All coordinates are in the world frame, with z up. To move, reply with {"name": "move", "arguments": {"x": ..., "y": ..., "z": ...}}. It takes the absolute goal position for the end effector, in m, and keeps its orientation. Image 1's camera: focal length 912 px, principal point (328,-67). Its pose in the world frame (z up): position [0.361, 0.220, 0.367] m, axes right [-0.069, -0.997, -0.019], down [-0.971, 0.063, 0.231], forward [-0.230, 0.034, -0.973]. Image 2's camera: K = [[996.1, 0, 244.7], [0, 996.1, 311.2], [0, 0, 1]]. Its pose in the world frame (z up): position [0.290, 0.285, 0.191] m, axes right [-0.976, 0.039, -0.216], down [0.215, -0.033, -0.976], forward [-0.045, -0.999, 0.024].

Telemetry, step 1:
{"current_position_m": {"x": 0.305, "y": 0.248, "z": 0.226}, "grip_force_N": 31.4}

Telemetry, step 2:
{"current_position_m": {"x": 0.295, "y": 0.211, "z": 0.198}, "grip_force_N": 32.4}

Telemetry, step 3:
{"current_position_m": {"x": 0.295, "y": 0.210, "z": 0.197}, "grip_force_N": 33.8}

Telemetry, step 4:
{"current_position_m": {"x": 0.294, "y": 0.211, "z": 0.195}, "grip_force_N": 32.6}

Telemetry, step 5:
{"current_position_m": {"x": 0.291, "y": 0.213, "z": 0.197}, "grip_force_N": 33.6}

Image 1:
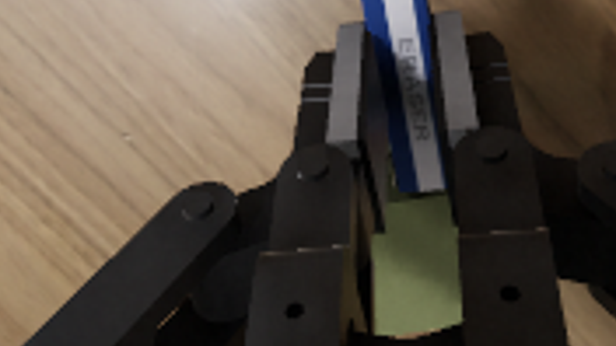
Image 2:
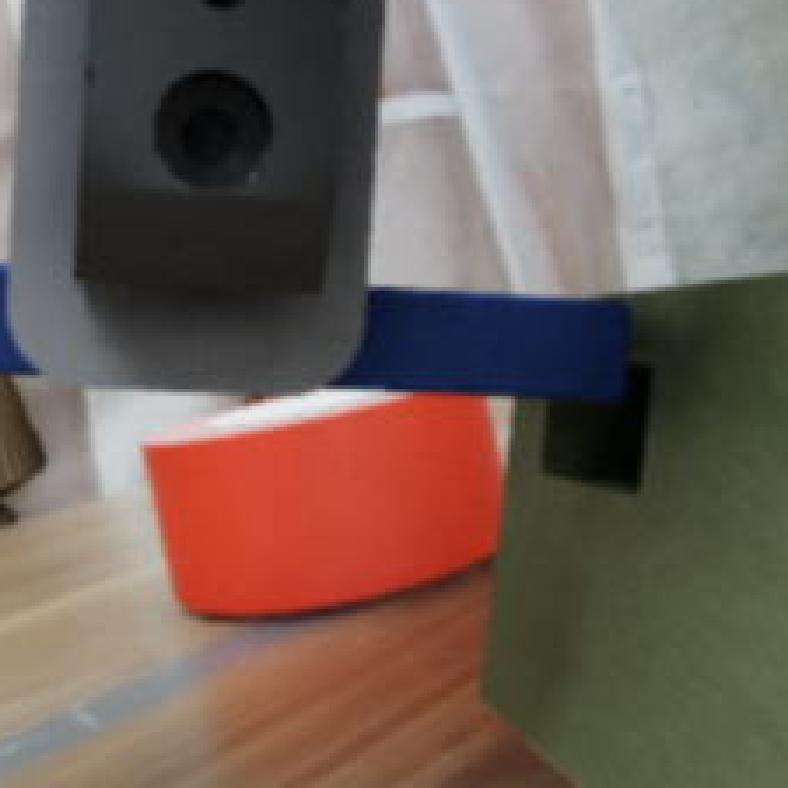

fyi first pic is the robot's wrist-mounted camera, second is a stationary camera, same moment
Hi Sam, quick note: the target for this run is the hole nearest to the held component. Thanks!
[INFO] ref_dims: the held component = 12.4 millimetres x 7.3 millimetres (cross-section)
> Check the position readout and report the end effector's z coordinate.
0.197 m

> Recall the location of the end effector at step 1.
{"x": 0.305, "y": 0.248, "z": 0.226}

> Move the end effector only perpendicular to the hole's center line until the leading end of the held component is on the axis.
{"name": "move", "arguments": {"x": 0.293, "y": 0.213, "z": 0.192}}
